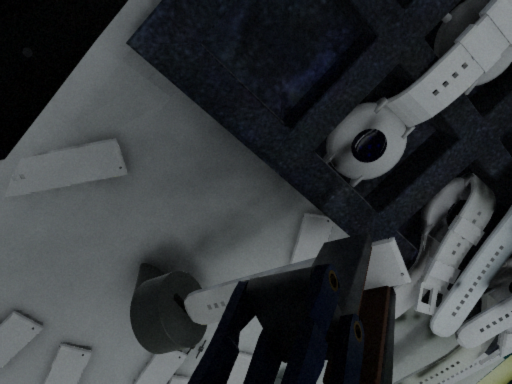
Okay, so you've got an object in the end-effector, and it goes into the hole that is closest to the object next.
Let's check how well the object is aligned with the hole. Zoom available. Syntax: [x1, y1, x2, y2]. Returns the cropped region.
[140, 260, 240, 360]
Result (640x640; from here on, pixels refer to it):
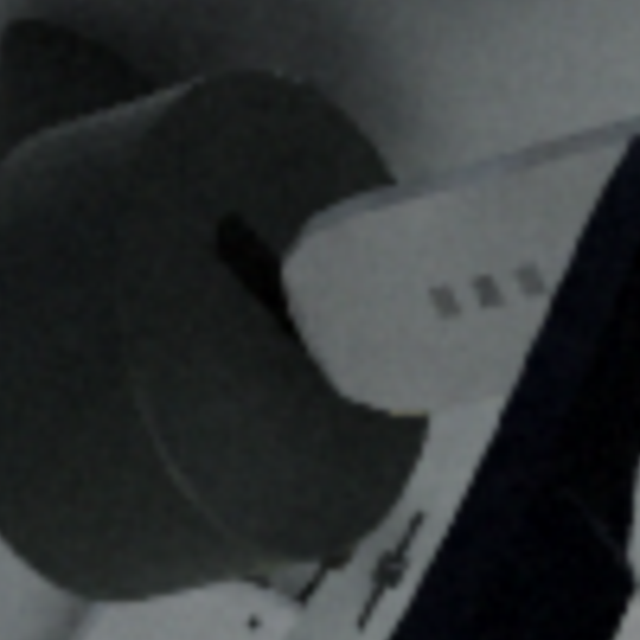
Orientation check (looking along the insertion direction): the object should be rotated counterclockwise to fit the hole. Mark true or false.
True
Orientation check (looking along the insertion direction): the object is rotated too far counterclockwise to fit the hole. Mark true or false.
False
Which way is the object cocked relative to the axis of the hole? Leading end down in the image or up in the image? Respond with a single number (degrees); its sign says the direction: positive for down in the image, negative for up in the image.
-2
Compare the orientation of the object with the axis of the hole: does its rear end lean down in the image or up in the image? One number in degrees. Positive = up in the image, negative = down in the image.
-2
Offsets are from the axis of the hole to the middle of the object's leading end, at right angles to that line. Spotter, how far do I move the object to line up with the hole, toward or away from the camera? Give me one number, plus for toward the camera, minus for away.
-5 mm
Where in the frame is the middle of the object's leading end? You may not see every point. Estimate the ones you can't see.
[302, 327]
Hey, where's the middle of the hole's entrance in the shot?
[291, 304]
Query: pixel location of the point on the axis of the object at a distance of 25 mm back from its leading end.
[532, 272]
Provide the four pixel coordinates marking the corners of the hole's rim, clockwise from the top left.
[228, 203], [369, 358], [353, 403], [209, 247]
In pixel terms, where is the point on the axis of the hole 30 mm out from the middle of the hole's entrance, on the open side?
[560, 228]
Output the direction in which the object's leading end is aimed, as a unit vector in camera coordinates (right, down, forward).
[-0.85, 0.32, 0.42]
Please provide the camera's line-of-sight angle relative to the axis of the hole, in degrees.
51 degrees
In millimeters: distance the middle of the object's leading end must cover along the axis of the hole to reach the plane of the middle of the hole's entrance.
5 mm
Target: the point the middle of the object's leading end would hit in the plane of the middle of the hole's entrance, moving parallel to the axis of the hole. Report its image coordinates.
[262, 338]
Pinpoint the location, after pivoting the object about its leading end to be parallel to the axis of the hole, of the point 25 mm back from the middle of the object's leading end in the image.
[532, 264]
